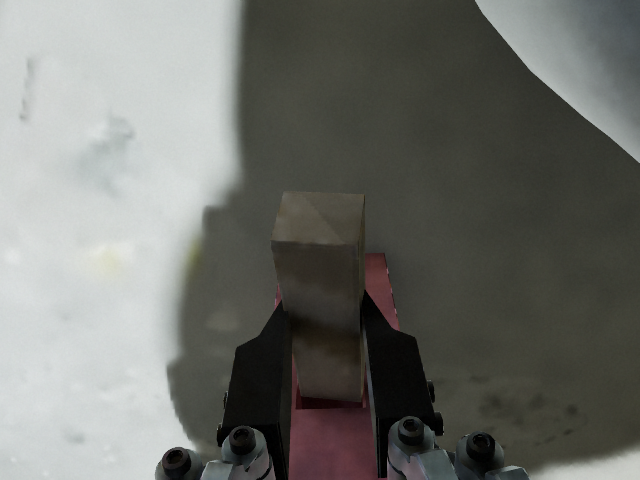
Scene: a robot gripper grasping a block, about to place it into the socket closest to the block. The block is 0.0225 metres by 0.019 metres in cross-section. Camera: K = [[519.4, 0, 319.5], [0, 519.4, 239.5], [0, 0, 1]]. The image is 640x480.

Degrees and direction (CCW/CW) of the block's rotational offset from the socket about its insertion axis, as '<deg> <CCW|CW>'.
9 CW

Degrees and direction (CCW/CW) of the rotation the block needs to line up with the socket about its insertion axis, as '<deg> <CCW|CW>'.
9 CCW

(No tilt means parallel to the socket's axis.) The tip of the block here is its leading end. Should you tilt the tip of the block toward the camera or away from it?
toward

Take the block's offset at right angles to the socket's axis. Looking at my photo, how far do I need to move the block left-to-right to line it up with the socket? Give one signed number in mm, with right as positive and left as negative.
-1.6 mm

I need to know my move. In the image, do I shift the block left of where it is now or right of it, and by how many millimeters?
Left of it, 1.6 mm

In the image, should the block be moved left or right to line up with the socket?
Left

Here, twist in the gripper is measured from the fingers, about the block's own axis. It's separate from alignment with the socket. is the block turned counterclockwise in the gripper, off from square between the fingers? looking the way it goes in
no

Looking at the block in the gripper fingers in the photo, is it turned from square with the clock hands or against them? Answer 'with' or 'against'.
with

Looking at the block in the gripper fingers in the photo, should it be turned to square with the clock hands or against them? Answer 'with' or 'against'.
against
